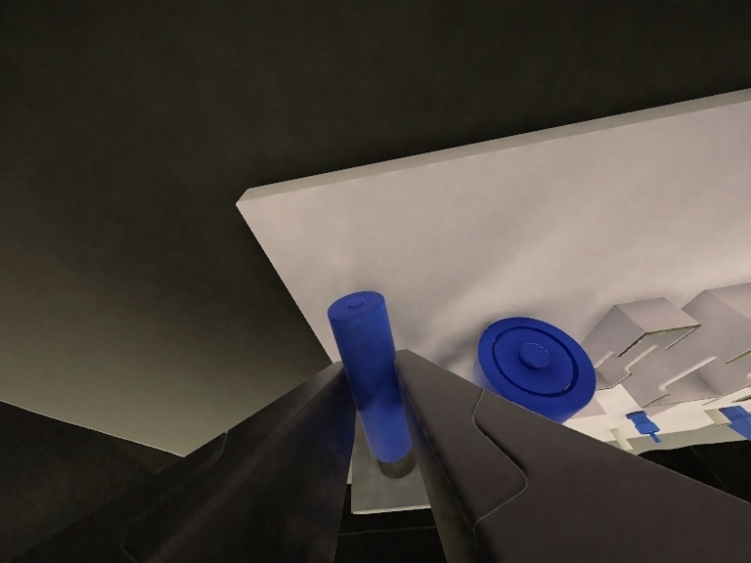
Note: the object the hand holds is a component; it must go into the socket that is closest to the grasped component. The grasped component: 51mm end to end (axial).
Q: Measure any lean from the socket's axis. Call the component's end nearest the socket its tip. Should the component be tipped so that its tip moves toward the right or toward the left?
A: Its tip should move toward the left.
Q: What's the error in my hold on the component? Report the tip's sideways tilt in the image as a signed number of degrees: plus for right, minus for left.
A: 2°
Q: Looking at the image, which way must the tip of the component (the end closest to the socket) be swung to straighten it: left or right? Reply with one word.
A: left
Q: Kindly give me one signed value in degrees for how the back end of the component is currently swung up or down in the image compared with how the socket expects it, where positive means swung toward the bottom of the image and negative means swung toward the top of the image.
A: -22°
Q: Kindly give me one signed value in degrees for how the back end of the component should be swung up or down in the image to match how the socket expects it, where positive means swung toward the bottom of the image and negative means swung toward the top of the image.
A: +22°
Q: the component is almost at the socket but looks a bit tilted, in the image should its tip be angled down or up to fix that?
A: its tip should be angled up.
